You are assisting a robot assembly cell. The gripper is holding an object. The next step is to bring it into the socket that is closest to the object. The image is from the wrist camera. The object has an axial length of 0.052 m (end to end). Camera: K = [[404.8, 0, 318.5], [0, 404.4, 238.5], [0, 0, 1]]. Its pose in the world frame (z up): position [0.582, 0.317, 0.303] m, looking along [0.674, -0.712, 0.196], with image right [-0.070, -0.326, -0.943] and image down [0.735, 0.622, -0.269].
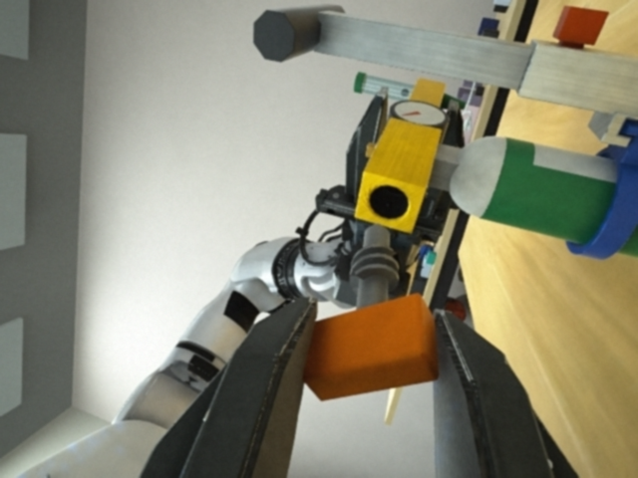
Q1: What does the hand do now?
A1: Tilt the object's rear end 8° to the left and 6° away from the viewer, pivoting on its leading end. Shift the object 2.4 mm away from the viewer. Then slide it straight in.
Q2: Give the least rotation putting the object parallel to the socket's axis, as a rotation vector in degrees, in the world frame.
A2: [9, 0, -5]
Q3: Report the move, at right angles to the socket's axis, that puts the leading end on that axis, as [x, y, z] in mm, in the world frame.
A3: [2.5, 0.0, -0.5]
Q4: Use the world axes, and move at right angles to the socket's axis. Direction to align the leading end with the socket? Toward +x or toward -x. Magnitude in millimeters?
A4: 2.5 mm +x
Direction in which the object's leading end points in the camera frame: [0.16, -0.59, 0.79]
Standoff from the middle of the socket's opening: 15.6 mm
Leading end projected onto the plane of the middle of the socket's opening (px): (388, 196)
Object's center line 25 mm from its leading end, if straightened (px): (356, 287)
